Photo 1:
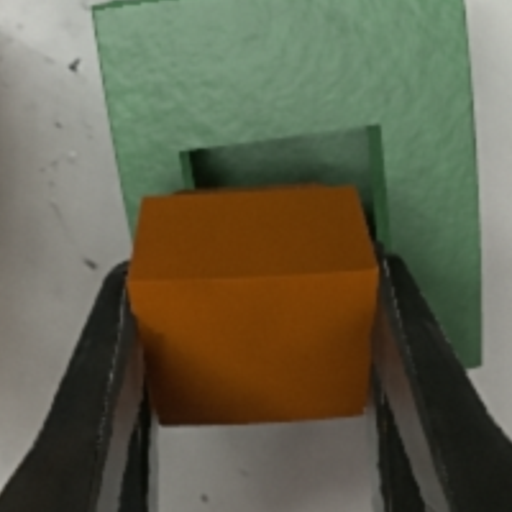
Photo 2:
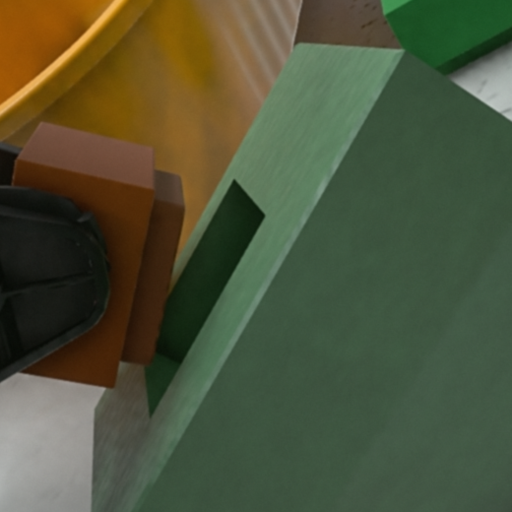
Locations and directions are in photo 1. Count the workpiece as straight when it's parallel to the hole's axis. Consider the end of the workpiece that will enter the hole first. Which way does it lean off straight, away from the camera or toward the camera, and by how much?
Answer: Toward the camera, 16°
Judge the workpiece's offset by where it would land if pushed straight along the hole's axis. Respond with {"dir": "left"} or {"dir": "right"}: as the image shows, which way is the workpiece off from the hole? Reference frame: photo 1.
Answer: {"dir": "left"}
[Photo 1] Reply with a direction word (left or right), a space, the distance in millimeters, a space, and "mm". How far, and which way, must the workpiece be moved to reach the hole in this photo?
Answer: right 7.1 mm
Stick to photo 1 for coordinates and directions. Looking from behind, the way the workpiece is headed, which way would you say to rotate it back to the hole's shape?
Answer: Counterclockwise.
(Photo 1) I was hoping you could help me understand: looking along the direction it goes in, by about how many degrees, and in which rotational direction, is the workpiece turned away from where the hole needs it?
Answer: 5° clockwise
